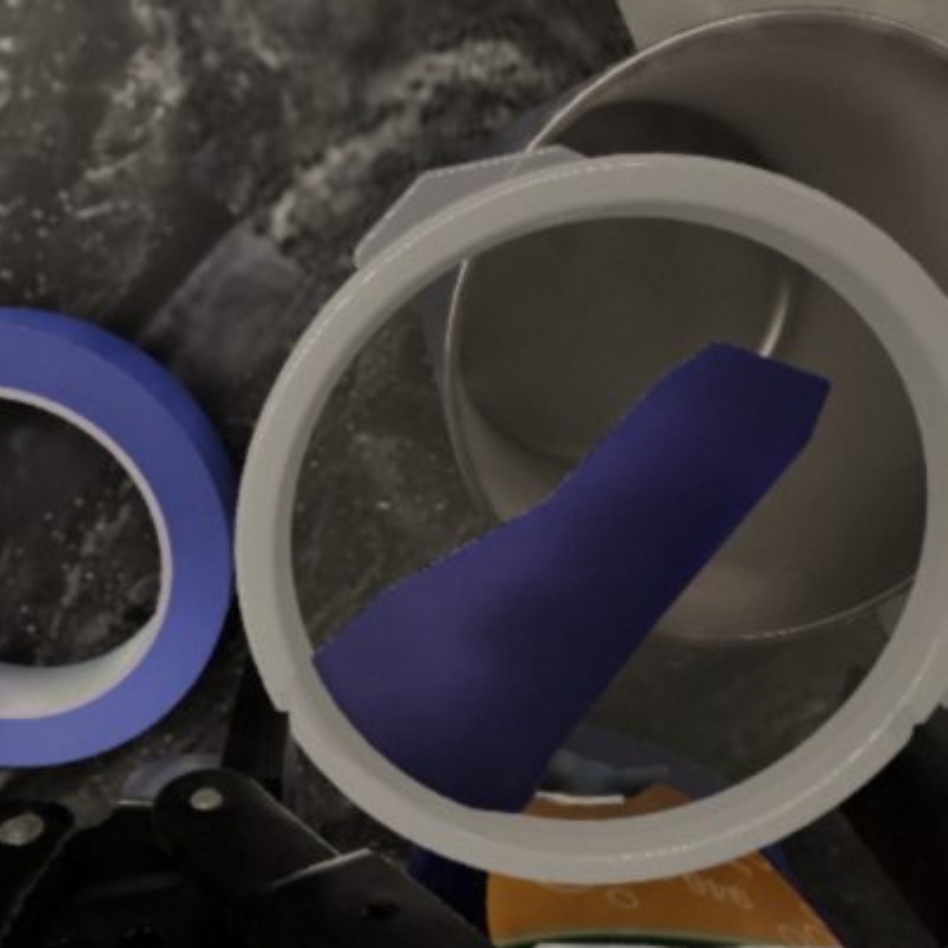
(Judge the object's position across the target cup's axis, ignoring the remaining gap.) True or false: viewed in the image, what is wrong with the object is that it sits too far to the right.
False
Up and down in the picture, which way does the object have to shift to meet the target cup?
Up
